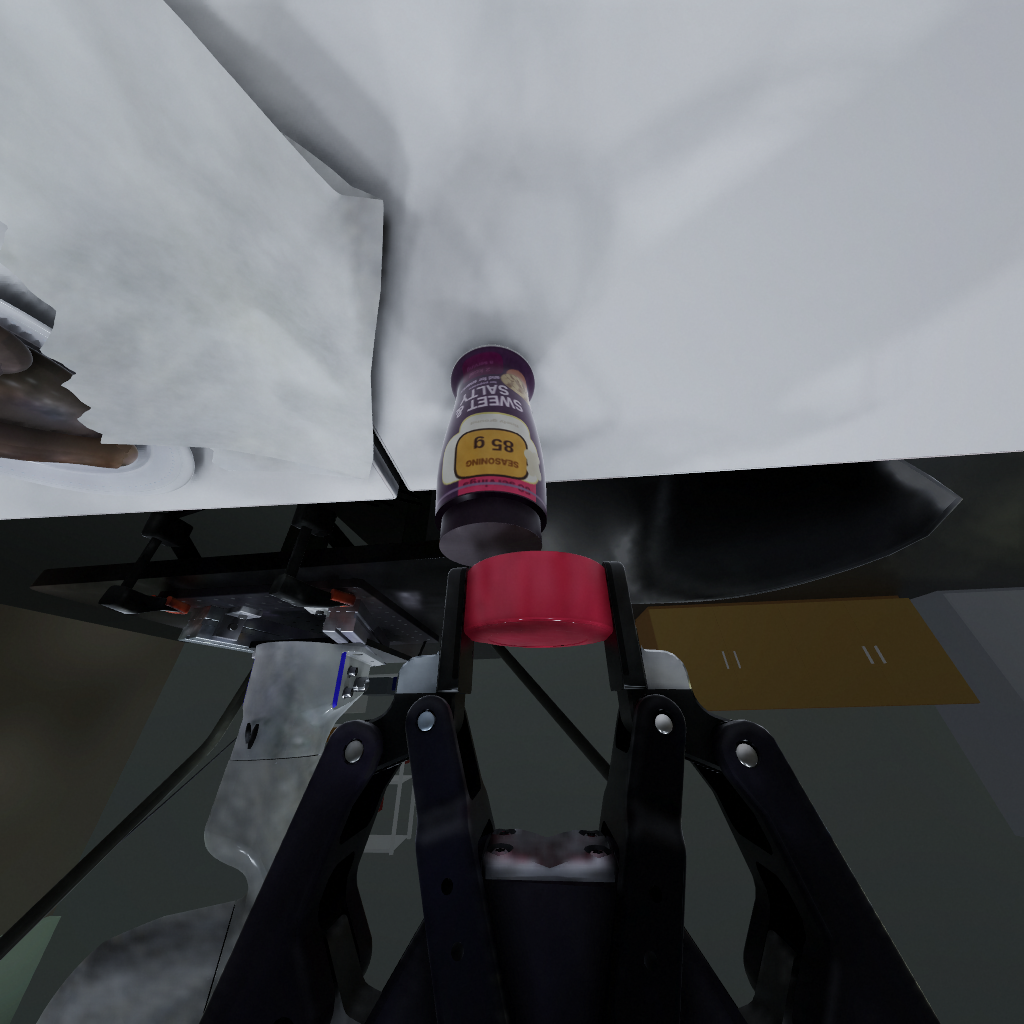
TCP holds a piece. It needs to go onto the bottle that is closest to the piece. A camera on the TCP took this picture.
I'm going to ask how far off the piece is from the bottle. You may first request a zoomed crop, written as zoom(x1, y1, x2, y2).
zoom(310, 370, 690, 750)
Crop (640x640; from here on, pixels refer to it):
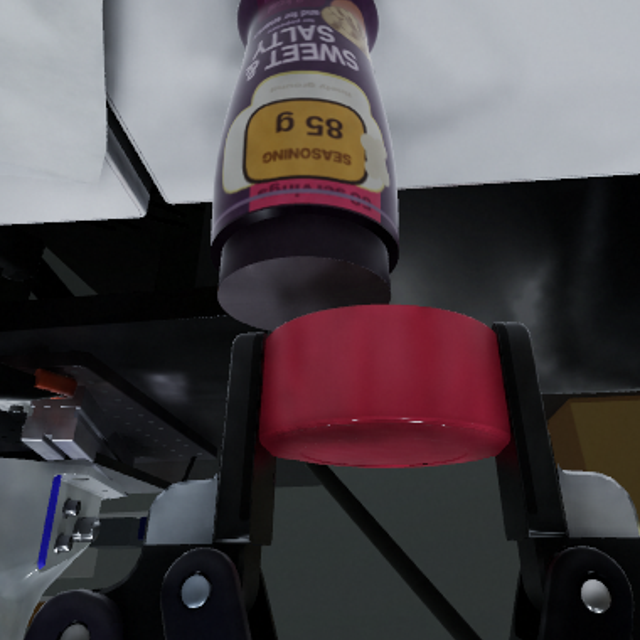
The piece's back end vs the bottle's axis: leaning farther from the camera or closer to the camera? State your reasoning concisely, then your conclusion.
If it were straight, the piece would be seen about 69° from end-on
It's seen about 71° from end-on
Its back end leans 71 - 69 = 2° farther from the camera, so its leading end points closer to the camera
Final answer: Farther
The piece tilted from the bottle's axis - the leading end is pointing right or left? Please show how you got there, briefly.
Leading end at (380,350)
20 mm back along its center line: (383,448)
If it were straight, that would be at (386,447)
The difference has a component of 3.3 px left
At about 5.1 px/mm, that's 3.3 / 5.1 = 0.6 mm
Its back end leans asin(0.6 / 20) = 2° that way, so its leading end points right
Final answer: Right
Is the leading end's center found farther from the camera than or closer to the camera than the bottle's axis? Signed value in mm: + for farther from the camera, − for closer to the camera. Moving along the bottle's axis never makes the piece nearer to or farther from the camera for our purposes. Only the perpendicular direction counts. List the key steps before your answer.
Leading end at (380,350), bottle at (305,300)
Gap along the axis ≈ 16.5 mm
Pushed straight on, it lands at (375,282)
Its miss has a component of 16.5 px closer to the camera
Scale that way ≈ 1.91 px/mm
Offset = 16.5 / 1.91 = 8.6 mm
Final answer: -8.6
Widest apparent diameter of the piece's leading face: 234 px
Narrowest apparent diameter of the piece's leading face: 79 px
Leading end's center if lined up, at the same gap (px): (304,365)
